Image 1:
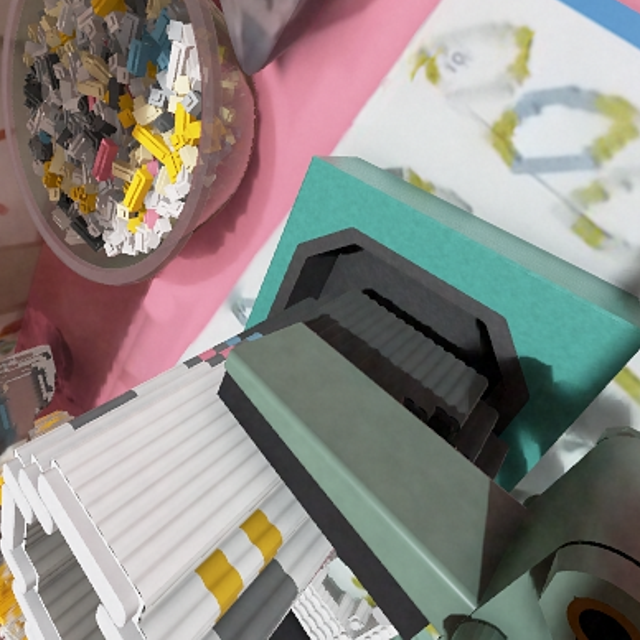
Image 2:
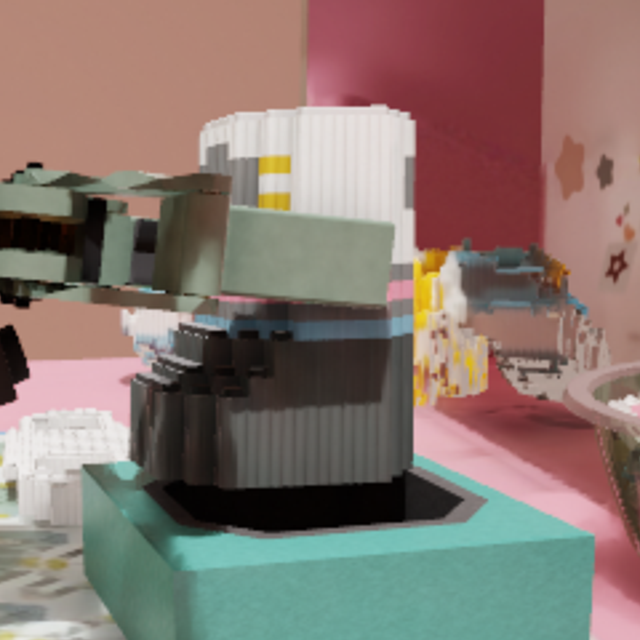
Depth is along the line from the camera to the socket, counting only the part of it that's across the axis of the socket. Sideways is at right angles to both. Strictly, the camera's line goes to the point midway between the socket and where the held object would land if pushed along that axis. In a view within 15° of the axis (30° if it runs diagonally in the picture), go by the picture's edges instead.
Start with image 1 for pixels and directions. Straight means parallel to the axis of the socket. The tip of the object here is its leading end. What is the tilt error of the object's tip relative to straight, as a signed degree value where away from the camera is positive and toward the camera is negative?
-3°
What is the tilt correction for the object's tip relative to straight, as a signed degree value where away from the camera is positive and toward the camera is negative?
+3°
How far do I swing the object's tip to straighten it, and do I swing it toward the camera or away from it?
3°, away from the camera
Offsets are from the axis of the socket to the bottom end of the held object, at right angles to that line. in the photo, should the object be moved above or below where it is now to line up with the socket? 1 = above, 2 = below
1
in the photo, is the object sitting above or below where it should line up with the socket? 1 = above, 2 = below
2
